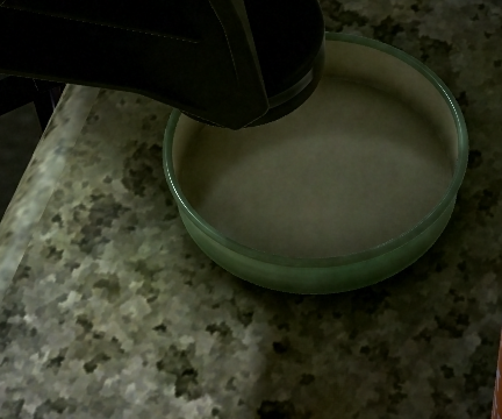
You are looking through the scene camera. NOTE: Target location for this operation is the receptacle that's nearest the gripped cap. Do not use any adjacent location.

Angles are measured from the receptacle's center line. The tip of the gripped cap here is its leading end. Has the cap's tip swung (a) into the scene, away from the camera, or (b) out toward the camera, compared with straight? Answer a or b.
a
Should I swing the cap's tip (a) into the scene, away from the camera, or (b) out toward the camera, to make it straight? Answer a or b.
b
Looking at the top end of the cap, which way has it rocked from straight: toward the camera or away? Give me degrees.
Toward the camera, 4°
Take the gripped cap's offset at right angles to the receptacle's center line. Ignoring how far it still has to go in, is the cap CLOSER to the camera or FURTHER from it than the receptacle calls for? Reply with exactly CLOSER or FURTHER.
FURTHER
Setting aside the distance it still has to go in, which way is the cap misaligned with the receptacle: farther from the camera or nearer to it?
Farther
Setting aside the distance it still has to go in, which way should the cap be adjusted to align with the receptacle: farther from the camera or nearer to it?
Nearer
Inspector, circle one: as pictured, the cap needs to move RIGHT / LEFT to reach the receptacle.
Right
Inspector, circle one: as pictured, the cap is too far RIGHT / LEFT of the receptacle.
Left
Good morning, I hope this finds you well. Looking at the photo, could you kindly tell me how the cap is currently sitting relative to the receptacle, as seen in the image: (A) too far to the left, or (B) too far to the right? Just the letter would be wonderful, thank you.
A
